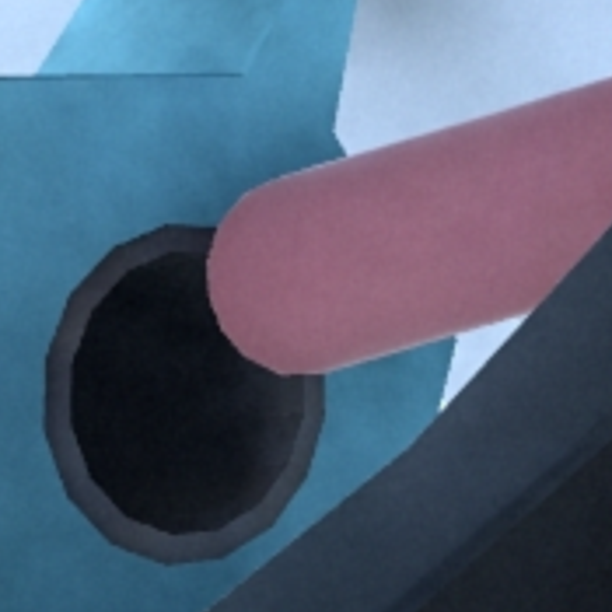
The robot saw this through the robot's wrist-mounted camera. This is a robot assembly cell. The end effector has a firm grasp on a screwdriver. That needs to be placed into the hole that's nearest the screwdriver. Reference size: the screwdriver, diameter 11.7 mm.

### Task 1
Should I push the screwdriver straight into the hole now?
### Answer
No. Tilt the screwdriver's tail end 3 deg toward the bottom of the picture, pivoting on its leading end. Move the screwdriver 5.1 mm toward the bottom of the picture and 5.2 mm to the near side. Then push it straight in.
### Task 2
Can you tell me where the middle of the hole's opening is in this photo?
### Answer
(194, 389)
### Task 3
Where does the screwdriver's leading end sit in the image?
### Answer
(269, 284)
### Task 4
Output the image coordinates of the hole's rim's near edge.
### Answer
(69, 418)
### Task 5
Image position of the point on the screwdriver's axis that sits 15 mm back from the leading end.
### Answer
(446, 229)
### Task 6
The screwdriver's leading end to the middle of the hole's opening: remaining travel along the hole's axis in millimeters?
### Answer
1.4 mm
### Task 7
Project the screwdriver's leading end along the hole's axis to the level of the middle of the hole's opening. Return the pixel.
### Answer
(254, 288)
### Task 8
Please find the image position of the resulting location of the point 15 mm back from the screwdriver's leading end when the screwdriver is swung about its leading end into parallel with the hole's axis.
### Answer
(449, 243)
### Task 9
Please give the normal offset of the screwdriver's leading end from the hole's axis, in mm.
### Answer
7.2 mm
